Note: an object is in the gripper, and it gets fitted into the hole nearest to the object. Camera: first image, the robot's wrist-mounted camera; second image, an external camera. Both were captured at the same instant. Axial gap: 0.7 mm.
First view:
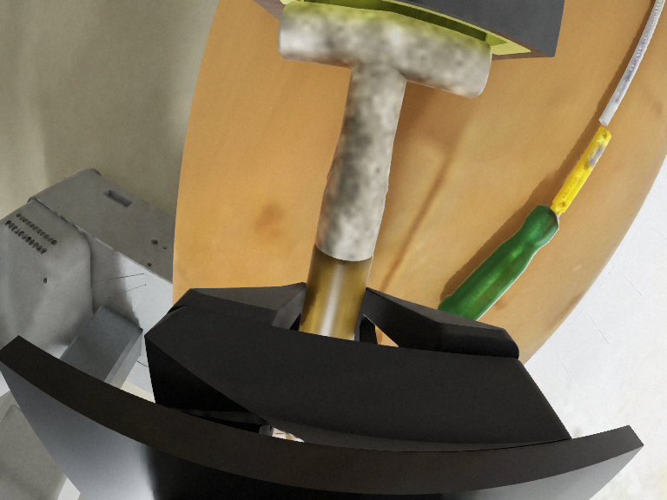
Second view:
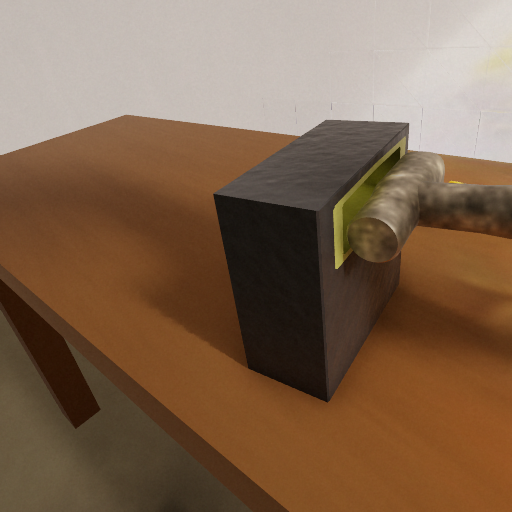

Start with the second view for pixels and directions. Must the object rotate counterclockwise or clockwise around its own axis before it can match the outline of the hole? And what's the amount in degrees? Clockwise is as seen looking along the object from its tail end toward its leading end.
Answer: 1 degree clockwise
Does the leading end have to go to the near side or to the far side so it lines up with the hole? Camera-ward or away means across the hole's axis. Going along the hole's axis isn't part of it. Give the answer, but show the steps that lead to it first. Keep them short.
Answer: The second view: leading end at [373, 199], hole at [374, 195]
The first view: leading end at [391, 14], hole at [401, 14]
Let g be the gap along the axis, d the offset away from the second view's camera, and s the offset downward in the second view
s ≈ 1.6 mm
In the second view it looks -0.1 mm out along the axis: 0.95 g + 0.31 d = -0.1
In the first view it looks -3.1 mm across the axis (right is positive): 0.84 d - 0.54 s = -3.1
Solving: g = 0.8 mm, d = -2.7 mm
Answer: far side
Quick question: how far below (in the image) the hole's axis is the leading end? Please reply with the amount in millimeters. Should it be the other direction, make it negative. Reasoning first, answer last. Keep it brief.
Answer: Leading end at [373, 199], hole at [374, 195]
Gap along the axis ≈ 0.7 mm
Pushed straight in, it lands at [371, 199]
Its miss has a component of 4.0 px toward the bottom of the picture
Scale that way ≈ 2.46 px/mm
Offset = 4.0 / 2.46 = 1.6 mm
Answer: 1.6
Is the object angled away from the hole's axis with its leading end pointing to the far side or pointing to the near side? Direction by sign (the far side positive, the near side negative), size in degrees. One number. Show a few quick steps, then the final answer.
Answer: If it were straight, the object would be seen about 72° from end-on
It's seen about 71° from end-on
Its tail end leans 72 - 71 = 1° to the near side, so its leading end points to the far side
Answer: 1
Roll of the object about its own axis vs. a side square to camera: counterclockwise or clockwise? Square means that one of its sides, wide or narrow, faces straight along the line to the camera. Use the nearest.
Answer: counterclockwise
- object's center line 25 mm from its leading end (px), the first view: [376, 87]
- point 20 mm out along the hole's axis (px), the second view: [424, 202]
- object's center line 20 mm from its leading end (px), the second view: [424, 204]
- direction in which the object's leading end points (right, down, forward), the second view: [-0.82, -0.16, 0.55]
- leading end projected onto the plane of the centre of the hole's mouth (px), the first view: [391, 12]
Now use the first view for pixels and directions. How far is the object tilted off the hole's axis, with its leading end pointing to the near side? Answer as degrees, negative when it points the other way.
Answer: -3
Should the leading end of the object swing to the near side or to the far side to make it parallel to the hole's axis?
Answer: near side
